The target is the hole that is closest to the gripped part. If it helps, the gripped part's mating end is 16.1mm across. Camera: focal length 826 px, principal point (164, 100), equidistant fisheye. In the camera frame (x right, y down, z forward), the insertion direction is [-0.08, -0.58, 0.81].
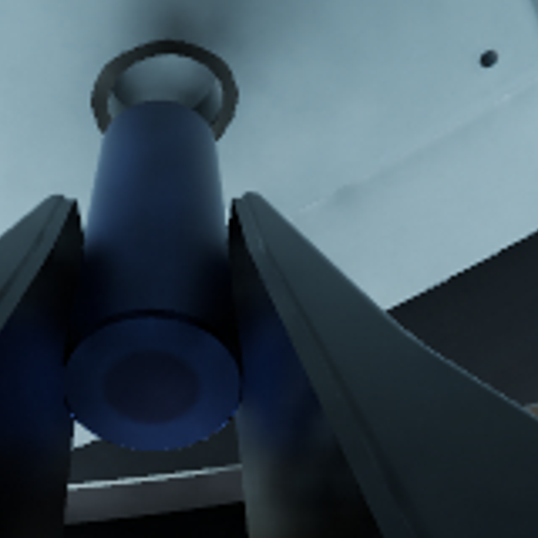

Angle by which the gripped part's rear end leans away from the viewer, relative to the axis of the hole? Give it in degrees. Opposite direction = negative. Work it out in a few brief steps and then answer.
Leading end at (158, 153)
30 mm back along its center line: (156, 268)
If it were straight, that would be at (178, 324)
The difference has a component of 49.5 px toward the viewer
At about 5.97 px/mm, that's 49.5 / 5.97 = 8.3 mm
Its rear end leans asin(8.3 / 30) = 16° that way, so its leading end points away from the viewer
So: -16

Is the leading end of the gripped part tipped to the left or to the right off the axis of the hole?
right
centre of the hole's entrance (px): (166, 103)
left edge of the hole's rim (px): (108, 110)
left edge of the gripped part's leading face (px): (101, 159)
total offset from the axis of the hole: 1.9 mm
